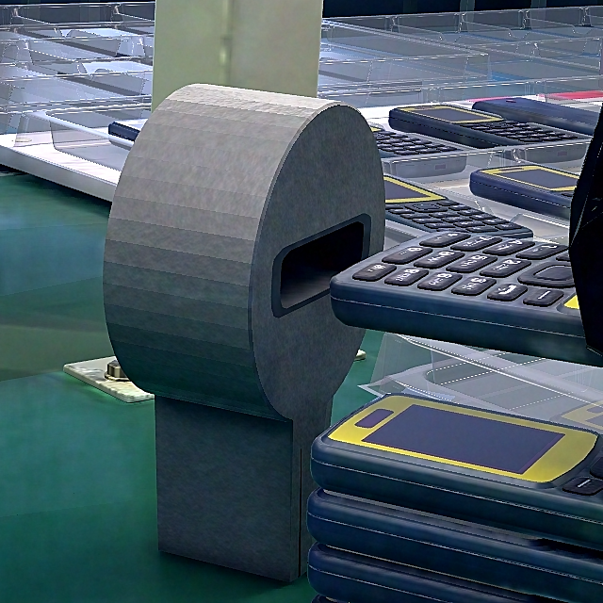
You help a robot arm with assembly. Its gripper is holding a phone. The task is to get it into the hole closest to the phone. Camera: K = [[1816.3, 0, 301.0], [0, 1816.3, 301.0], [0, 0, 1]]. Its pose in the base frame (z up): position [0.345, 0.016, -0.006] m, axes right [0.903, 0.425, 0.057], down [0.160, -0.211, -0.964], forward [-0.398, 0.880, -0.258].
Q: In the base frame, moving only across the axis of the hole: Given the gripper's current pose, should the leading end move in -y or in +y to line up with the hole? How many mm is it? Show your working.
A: Move down in the image ≈ 0.0 mm, along [0.00, -0.26, -0.97]
Move away from the camera ≈ 0.1 mm, along [0.00, 0.97, -0.26]
y: 0.0 × -0.26 + 0.1 × 0.97 = 0.1 mm
So: +y, 0.1 mm
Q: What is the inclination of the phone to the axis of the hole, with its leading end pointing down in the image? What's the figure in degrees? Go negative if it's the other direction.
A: 1
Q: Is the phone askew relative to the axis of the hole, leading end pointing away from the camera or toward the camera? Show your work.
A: If it were straight, the phone would be seen about 69° from end-on
It's seen about 53° from end-on
Its back end leans 69 - 53 = 16° toward the camera, so its leading end points away from the camera
So: Away
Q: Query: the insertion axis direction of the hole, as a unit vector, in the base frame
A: [-1.00, 0.00, 0.00]
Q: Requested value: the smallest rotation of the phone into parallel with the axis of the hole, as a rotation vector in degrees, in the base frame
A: [0, 5, 15]
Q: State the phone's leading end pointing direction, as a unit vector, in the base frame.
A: [-0.96, 0.25, -0.09]
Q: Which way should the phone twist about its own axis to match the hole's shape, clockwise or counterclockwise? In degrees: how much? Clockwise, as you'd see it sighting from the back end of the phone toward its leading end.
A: Clockwise, 7°
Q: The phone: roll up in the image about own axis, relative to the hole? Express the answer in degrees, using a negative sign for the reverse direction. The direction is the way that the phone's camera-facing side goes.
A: -7
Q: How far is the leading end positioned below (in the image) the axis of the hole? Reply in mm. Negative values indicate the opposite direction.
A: 0.0
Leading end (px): [375, 272]
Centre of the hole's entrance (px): [323, 263]
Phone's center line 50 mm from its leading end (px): [549, 296]
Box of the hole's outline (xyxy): [280, 221, 363, 308]
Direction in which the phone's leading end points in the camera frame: [-0.77, -0.12, 0.63]
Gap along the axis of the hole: 14.3 mm
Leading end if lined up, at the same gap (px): [376, 272]
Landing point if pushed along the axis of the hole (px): [323, 263]
